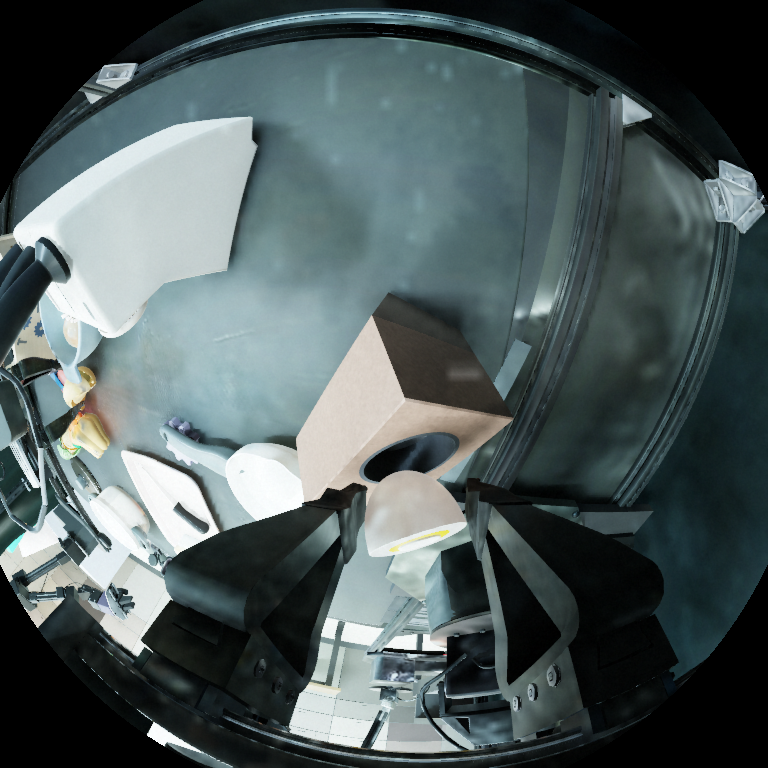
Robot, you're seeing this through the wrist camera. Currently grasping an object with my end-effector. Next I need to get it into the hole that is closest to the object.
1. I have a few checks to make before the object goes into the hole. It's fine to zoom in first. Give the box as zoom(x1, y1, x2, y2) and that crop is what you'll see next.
zoom(280, 380, 510, 610)
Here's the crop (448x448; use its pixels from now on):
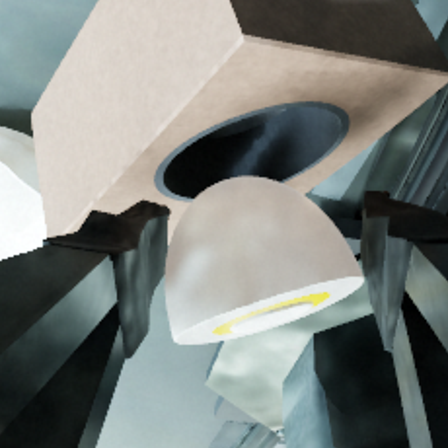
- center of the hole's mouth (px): [254, 158]
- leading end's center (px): [227, 185]
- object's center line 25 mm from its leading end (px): [264, 297]
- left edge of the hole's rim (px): [165, 187]
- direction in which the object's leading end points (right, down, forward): [-0.26, -0.72, 0.64]
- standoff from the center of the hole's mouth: 3.6 mm
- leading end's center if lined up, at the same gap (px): [259, 173]
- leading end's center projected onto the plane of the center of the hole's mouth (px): [222, 169]
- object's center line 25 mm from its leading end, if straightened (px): [263, 297]
